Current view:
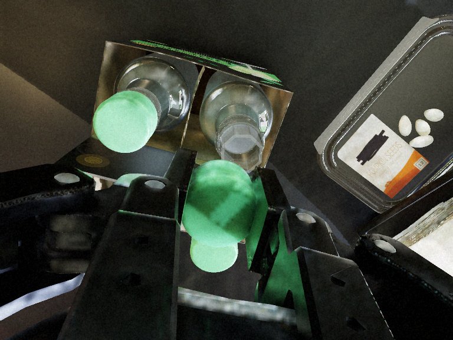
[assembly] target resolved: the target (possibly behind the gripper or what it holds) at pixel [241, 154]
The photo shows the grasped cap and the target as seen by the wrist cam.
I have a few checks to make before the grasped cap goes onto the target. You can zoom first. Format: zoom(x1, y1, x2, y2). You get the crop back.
zoom(140, 100, 270, 230)
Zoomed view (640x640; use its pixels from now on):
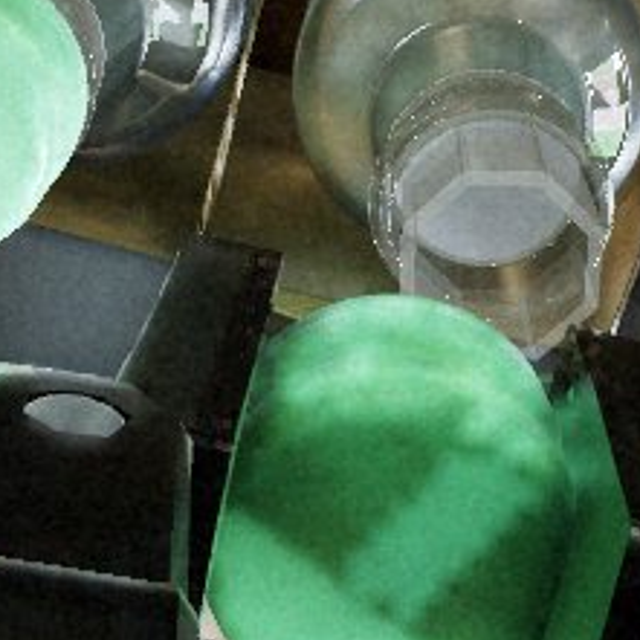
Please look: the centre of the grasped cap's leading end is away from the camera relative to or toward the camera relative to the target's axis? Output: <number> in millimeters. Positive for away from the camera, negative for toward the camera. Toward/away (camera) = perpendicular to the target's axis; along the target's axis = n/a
1
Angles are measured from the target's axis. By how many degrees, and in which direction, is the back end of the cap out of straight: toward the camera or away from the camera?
4°, toward the camera
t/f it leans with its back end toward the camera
true
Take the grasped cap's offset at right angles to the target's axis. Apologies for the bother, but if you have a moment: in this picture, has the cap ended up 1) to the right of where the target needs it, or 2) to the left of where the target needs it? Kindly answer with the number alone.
2
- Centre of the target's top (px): [500, 268]
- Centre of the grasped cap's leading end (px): [389, 451]
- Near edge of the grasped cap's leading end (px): [376, 292]
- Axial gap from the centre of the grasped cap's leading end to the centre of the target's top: 34 mm
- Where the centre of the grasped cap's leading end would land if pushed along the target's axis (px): [393, 287]
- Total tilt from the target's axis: 4 degrees
